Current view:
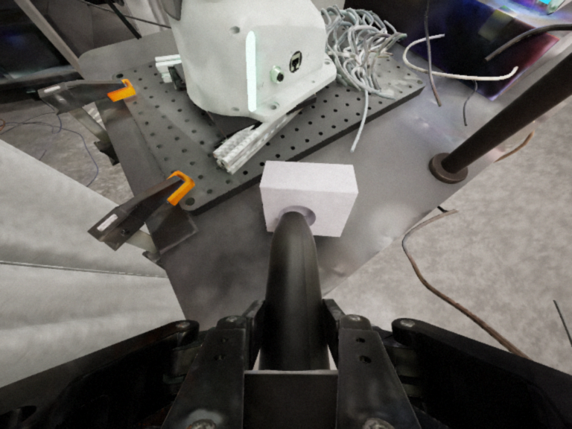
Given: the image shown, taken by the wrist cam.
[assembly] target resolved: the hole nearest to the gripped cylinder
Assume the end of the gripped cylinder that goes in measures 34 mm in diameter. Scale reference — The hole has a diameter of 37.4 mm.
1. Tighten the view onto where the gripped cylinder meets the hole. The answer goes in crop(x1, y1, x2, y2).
crop(180, 160, 430, 410)
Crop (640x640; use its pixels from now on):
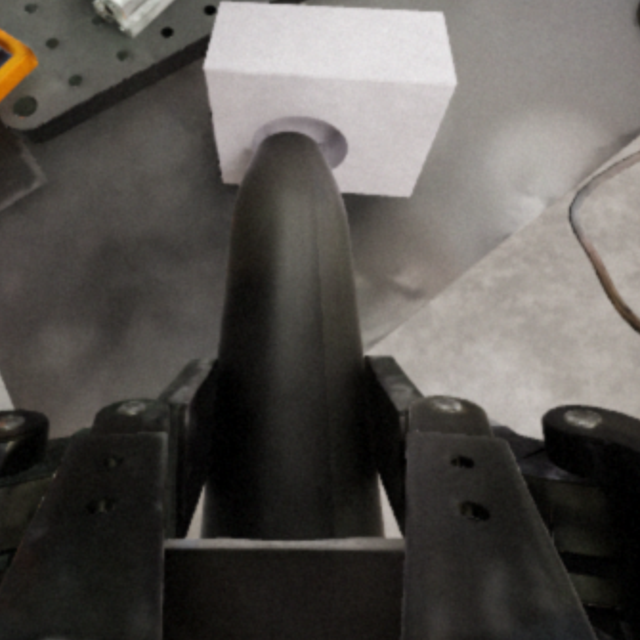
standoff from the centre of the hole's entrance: 2.4 mm
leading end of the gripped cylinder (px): (288, 153)
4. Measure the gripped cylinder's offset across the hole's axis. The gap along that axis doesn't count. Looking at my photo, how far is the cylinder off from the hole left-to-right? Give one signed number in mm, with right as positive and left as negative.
-4.0 mm
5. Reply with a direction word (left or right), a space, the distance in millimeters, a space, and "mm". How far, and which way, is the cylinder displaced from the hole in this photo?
left 4.0 mm
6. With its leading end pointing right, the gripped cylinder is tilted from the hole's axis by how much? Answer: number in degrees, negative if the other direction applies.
-4
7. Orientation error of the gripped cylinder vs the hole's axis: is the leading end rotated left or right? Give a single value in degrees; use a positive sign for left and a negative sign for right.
4
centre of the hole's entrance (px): (299, 148)
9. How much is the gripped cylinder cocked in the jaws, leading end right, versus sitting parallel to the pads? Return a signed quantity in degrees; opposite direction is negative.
1
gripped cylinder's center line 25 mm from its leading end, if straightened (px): (283, 210)
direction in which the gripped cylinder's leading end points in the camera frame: [0.02, -0.71, 0.70]
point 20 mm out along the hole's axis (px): (296, 193)
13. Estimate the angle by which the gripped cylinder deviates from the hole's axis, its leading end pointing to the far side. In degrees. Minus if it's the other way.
7
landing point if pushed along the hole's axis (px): (288, 148)
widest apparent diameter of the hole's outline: 96 px
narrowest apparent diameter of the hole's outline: 59 px
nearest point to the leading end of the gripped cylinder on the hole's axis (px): (299, 153)
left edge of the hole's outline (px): (250, 144)
